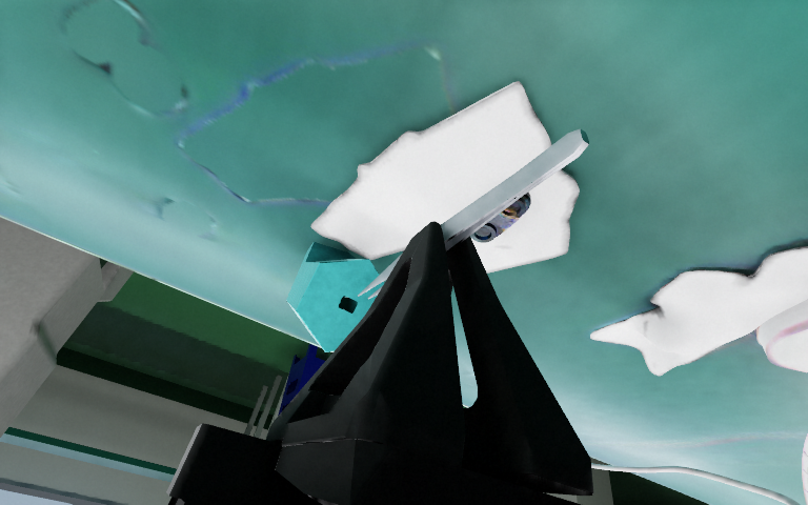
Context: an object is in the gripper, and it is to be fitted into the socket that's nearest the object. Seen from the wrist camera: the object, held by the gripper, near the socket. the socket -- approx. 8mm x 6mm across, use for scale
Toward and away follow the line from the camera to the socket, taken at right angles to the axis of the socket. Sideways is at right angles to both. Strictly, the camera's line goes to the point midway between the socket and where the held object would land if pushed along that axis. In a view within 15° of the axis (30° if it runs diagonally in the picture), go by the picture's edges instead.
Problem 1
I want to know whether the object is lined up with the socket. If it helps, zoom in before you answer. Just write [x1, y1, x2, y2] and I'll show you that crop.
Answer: [320, 230, 430, 340]
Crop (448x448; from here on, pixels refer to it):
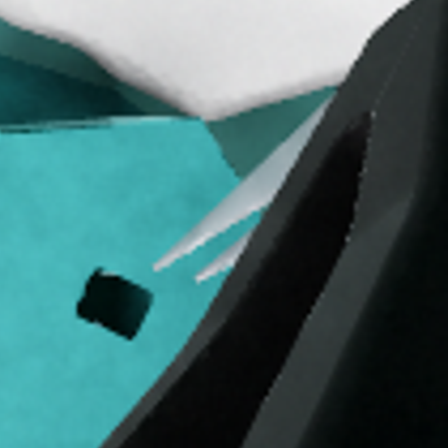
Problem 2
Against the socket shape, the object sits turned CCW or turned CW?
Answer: CCW
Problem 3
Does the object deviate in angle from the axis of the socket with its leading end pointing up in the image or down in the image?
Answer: Down
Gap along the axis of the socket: 2.9 mm
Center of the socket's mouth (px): [114, 303]
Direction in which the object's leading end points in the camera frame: [-0.53, 0.41, 0.74]
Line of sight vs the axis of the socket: 15 deg
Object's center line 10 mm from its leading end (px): [217, 243]
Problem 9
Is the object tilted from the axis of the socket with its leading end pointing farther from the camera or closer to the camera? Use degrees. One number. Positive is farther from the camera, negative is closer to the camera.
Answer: -3
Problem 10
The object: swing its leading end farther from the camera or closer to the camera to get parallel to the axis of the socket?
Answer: Farther
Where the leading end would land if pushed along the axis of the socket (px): [169, 271]
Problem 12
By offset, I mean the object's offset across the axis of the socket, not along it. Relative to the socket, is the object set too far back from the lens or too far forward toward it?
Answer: Too far back from the lens, 4.6 mm.
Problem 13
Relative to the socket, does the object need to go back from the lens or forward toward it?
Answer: Forward toward the lens, 4.6 mm.
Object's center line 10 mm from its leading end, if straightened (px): [202, 281]
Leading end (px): [176, 273]
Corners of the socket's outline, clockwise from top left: [95, 264], [156, 293], [134, 342], [71, 314]
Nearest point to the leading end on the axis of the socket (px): [121, 306]
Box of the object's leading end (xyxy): [151, 263, 200, 283]
